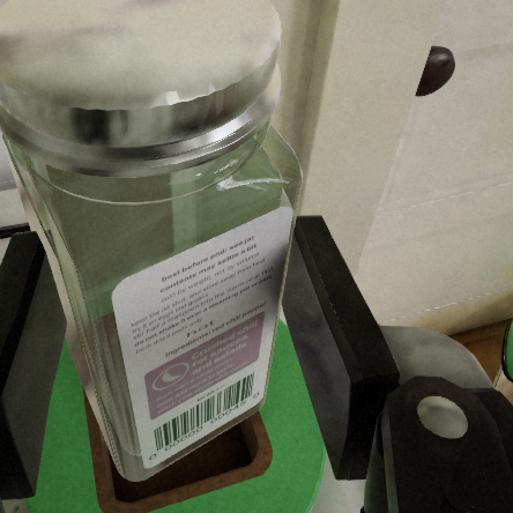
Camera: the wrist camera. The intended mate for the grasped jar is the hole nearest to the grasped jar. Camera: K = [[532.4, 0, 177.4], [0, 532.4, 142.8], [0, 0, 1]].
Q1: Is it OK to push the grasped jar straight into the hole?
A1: No. Turn the grasped jar 13.6 degrees clockwise, as seen from its rear end. Then push it straight in.
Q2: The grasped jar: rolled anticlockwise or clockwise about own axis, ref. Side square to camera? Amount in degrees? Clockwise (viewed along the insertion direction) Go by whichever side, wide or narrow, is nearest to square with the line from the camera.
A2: 22.2 degrees anticlockwise
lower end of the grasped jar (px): (165, 376)
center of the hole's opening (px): (170, 403)
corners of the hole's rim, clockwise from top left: (88, 355), (216, 321), (264, 460), (111, 509)
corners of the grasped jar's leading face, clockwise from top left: (69, 349), (193, 288), (271, 405), (128, 492)
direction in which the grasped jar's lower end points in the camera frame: [0.03, 0.76, 0.65]
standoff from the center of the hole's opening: 18 mm
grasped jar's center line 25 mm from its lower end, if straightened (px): (159, 328)
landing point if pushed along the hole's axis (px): (168, 403)
